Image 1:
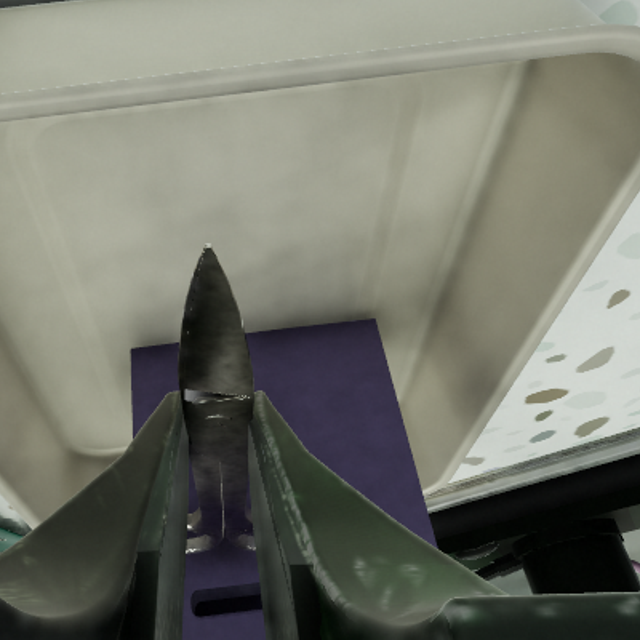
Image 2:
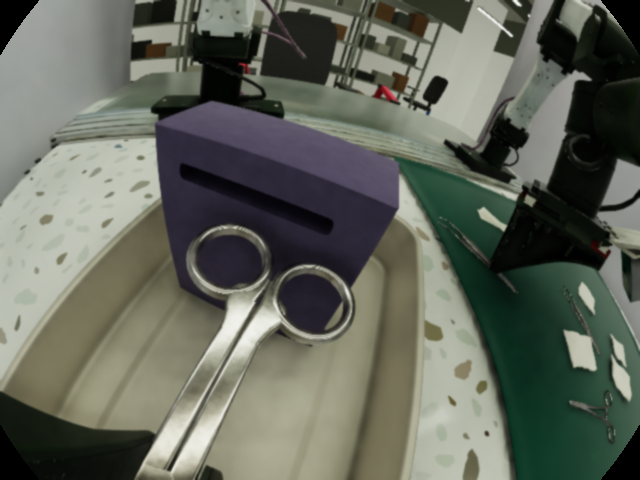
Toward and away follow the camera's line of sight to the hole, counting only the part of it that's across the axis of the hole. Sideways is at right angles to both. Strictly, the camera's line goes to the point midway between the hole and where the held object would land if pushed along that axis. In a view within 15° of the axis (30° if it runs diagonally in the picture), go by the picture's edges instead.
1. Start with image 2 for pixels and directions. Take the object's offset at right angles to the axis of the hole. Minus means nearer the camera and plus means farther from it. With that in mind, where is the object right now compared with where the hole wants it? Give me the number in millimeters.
+6.2 mm
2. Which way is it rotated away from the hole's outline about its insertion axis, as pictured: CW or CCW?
CW
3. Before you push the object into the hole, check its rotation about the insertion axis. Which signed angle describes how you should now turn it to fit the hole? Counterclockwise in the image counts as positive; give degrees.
+5°
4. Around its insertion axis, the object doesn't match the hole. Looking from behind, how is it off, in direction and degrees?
Clockwise by 5°
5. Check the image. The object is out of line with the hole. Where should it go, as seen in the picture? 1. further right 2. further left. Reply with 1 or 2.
2
